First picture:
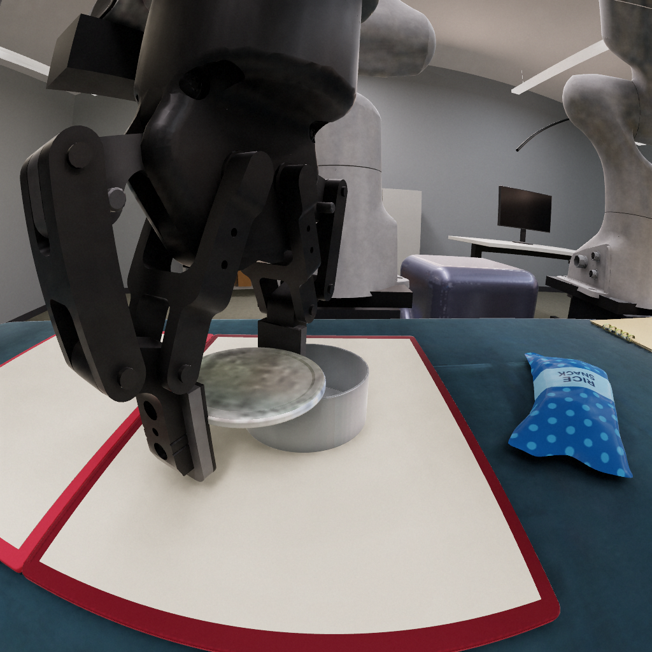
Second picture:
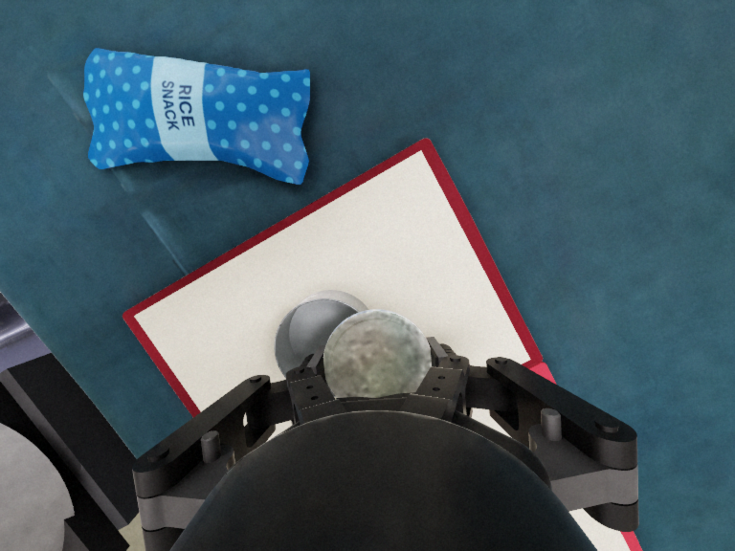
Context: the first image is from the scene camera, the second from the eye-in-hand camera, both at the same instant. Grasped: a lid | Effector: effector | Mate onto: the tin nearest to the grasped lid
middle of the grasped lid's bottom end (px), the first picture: (248, 383)
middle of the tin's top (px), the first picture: (303, 366)
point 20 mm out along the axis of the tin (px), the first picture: (302, 323)
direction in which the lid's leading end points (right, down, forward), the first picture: [-0.03, 0.95, 0.32]
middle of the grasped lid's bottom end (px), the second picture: (377, 361)
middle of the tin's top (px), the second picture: (325, 349)
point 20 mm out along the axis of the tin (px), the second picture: (318, 365)
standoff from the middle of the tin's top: 2.7 mm
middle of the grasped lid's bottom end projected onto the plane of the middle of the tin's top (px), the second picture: (377, 359)
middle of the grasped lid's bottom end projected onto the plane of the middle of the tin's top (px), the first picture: (249, 389)
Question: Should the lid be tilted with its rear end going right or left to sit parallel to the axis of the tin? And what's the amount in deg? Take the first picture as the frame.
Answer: left, 2 deg
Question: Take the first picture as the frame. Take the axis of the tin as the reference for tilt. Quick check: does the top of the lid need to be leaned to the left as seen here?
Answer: Yes.
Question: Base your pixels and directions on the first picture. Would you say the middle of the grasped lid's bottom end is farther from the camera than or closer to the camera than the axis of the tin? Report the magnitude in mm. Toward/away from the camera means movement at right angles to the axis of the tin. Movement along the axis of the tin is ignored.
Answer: closer, 18.2 mm
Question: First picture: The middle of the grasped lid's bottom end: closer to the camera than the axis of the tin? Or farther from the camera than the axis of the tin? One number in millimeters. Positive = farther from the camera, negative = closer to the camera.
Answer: -18.2
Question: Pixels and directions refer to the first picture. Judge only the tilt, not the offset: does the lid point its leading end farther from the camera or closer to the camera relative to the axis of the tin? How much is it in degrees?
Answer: farther, 1 deg
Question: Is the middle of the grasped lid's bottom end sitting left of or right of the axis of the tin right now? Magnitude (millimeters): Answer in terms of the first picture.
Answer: left, 22.7 mm
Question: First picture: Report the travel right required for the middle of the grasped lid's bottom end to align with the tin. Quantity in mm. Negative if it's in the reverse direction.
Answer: 22.7
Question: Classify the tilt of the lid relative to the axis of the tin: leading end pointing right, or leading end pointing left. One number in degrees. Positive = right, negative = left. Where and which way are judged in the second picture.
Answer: 1
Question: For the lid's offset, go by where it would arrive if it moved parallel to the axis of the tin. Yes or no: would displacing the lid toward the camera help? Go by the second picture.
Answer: Yes
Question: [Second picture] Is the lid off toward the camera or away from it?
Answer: away
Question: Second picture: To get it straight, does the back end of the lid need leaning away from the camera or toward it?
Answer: Away from the camera
